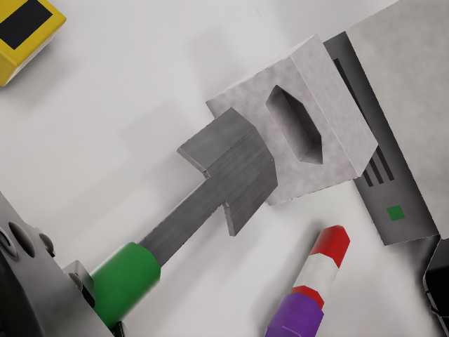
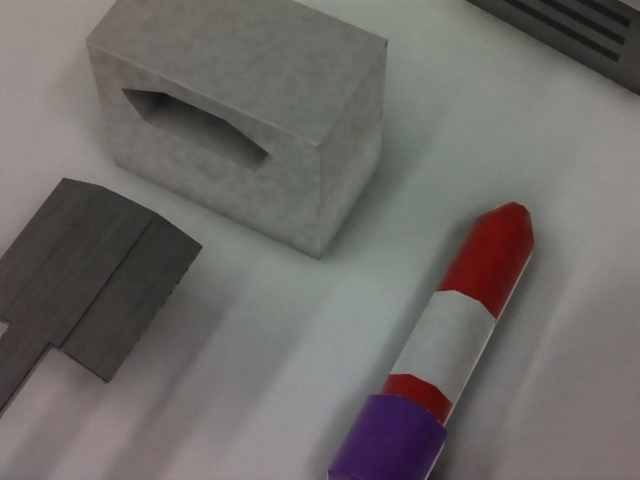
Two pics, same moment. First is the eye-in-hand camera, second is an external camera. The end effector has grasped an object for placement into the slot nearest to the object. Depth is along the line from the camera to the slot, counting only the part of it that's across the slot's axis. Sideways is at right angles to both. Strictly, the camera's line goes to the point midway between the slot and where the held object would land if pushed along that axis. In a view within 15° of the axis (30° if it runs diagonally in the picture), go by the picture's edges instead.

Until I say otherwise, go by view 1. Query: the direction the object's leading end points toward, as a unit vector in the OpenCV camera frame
[0.49, -0.46, 0.74]
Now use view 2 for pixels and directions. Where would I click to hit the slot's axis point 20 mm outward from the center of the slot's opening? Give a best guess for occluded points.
(150, 192)
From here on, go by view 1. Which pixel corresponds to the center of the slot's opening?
(296, 126)
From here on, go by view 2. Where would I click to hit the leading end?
(133, 214)
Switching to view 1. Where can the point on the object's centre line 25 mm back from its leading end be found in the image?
(222, 176)
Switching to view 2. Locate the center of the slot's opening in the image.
(196, 126)
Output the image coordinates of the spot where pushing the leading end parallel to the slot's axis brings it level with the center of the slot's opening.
(183, 143)
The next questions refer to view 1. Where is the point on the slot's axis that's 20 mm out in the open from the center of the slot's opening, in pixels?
(278, 147)
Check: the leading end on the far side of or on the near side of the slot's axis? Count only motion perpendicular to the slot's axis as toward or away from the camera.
far side
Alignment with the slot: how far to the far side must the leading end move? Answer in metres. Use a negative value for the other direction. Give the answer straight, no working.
-0.0077
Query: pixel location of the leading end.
(252, 147)
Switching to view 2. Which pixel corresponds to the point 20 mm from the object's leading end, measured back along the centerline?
(83, 282)
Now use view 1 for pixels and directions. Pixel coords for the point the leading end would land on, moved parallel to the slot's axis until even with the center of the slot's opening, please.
(273, 125)
